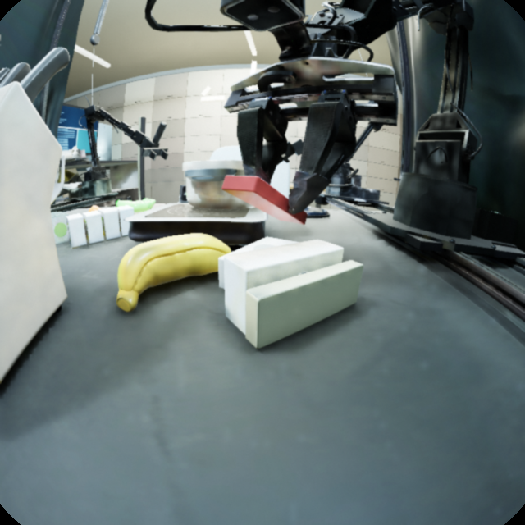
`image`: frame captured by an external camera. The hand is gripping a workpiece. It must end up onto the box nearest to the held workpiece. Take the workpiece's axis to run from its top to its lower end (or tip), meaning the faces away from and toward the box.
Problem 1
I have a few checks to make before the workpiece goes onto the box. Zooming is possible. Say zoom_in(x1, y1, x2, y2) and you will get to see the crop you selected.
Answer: zoom_in(200, 140, 350, 290)
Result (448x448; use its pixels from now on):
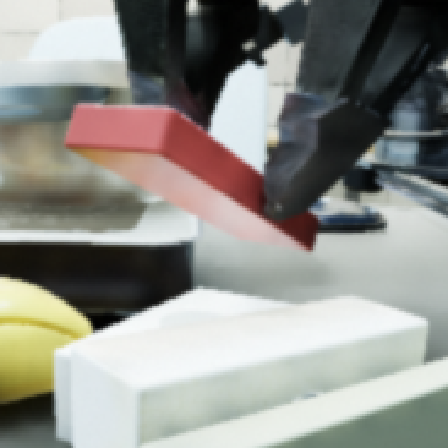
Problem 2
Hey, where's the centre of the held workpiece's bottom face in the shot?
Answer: [205, 205]
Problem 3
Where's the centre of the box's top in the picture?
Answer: [198, 321]
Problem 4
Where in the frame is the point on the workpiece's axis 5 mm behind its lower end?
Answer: [211, 184]
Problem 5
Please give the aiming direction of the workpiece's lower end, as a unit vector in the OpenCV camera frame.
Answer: [-0.26, 0.97, 0.04]
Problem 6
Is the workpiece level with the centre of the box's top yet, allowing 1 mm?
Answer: no
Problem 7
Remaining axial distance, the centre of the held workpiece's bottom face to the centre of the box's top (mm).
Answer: 28.9 mm
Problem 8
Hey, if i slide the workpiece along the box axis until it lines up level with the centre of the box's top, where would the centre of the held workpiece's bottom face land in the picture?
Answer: [200, 325]
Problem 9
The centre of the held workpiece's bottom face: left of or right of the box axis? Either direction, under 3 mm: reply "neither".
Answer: neither
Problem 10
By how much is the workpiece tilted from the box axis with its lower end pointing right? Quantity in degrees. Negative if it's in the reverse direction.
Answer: -12
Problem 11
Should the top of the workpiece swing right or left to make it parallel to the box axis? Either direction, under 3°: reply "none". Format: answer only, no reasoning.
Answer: left
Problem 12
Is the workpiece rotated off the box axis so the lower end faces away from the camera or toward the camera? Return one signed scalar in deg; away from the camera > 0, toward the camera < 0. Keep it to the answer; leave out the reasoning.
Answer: -18
